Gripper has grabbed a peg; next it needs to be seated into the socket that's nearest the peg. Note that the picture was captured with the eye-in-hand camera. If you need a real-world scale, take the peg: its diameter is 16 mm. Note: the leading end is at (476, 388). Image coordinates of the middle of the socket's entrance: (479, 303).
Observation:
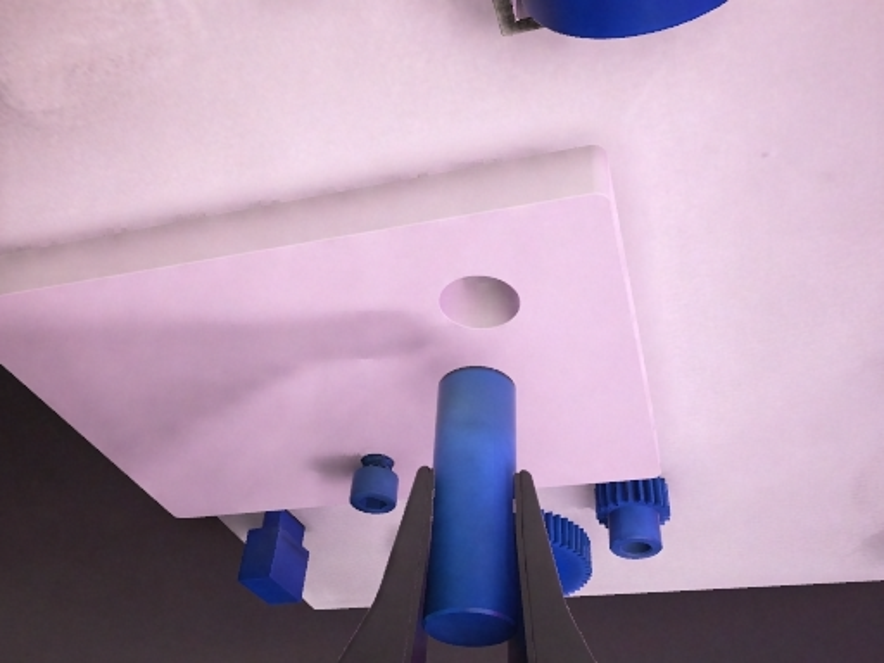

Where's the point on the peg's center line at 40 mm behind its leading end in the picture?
(471, 573)

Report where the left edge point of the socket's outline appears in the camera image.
(439, 302)

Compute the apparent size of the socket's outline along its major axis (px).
80 px

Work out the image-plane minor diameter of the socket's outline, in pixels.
52 px

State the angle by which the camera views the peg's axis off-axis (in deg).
53 deg

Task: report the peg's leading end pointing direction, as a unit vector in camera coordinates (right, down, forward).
[0.05, -0.76, 0.65]

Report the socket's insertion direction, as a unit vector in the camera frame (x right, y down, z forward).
[0.06, -0.78, 0.62]

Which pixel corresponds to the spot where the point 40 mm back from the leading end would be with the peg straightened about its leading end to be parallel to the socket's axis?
(468, 576)

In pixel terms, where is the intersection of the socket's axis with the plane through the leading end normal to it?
(476, 367)

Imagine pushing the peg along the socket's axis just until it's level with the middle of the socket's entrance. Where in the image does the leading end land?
(479, 325)

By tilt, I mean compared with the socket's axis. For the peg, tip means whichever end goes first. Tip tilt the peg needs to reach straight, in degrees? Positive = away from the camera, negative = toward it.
-2°

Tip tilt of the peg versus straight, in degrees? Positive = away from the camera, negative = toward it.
+2°

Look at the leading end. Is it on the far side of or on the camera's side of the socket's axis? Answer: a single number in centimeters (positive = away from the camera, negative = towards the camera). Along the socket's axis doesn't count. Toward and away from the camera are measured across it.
0.7

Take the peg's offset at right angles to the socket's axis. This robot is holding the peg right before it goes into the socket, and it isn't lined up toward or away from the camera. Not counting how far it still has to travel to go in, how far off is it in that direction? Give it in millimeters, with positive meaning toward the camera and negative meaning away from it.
-7 mm
